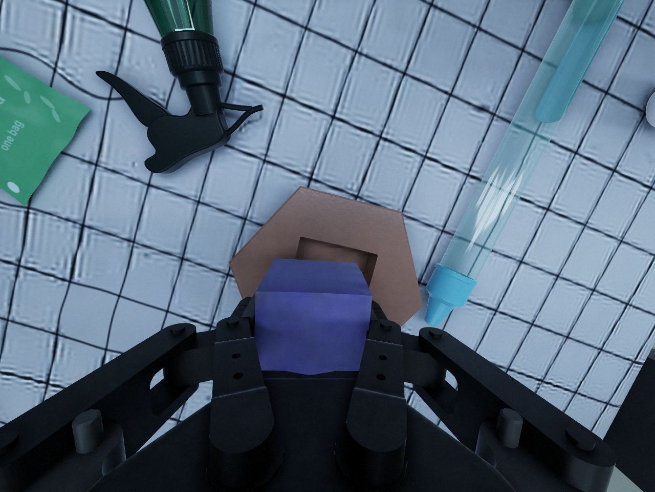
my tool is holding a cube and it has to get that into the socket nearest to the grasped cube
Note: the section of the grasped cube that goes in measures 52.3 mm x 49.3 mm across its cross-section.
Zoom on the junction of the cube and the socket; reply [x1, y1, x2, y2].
[180, 150, 430, 400]
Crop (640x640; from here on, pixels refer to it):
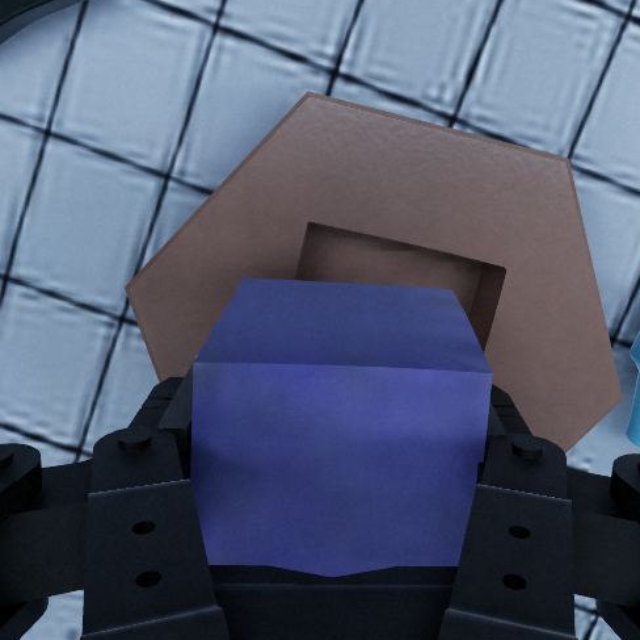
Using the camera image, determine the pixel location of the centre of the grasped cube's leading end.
(342, 385)
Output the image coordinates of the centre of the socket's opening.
(383, 346)
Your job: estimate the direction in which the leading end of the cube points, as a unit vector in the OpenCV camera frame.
[-0.06, -0.22, 0.97]
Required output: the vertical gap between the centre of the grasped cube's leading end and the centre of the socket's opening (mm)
21.4 mm
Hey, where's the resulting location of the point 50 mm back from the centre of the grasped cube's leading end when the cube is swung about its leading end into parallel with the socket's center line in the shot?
(344, 498)
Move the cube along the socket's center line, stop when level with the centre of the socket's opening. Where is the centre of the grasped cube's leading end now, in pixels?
(341, 355)
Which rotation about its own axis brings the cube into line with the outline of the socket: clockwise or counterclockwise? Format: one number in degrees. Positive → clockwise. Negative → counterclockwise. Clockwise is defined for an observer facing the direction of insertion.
10
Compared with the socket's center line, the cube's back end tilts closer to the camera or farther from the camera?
Farther
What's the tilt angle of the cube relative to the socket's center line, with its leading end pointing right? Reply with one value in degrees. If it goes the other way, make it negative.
0
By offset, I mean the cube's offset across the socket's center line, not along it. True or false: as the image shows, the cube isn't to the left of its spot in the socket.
False
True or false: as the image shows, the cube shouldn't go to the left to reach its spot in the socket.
True
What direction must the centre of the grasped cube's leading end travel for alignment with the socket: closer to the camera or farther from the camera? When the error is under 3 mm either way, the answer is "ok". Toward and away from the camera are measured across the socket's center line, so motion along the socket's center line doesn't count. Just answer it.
ok
